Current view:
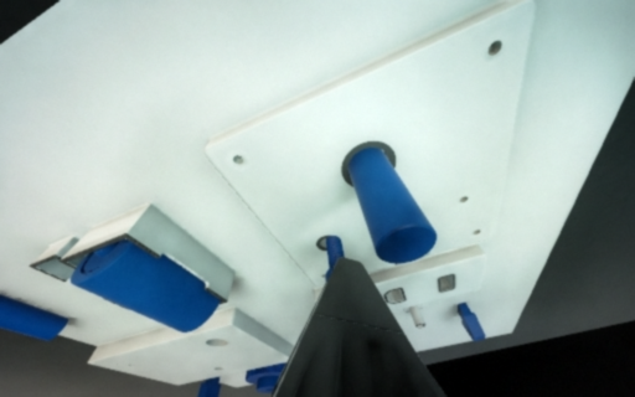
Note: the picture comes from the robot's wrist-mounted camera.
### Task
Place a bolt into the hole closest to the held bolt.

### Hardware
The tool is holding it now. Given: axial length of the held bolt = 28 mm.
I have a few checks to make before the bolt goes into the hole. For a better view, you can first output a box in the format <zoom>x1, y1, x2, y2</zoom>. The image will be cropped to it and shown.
<zoom>270, 190, 400, 320</zoom>
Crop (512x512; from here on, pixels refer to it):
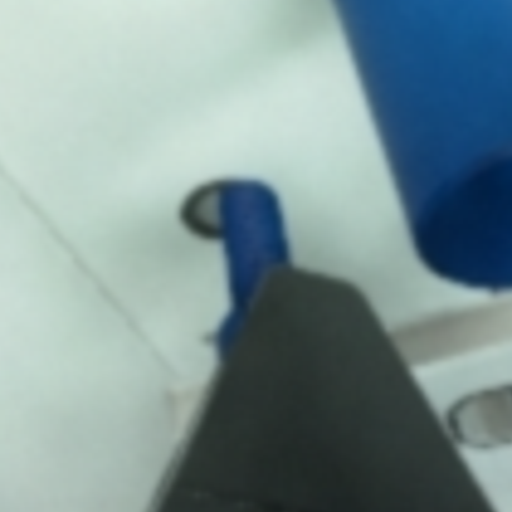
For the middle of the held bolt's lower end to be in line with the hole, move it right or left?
Left
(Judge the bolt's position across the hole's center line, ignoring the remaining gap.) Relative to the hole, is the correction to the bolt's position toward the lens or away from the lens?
Away from the lens
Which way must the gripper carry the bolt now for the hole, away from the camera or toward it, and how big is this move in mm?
Away from the camera, 2.3 mm.
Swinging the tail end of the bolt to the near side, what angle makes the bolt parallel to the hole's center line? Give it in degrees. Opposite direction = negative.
-3
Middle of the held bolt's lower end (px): (248,200)
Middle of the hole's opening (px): (228,210)
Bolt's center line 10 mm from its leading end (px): (258,259)
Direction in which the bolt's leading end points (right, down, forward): [-0.06, -0.58, 0.81]
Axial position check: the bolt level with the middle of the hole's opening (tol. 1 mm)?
Yes
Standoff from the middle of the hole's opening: 0.7 mm
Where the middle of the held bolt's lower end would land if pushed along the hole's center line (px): (247,196)
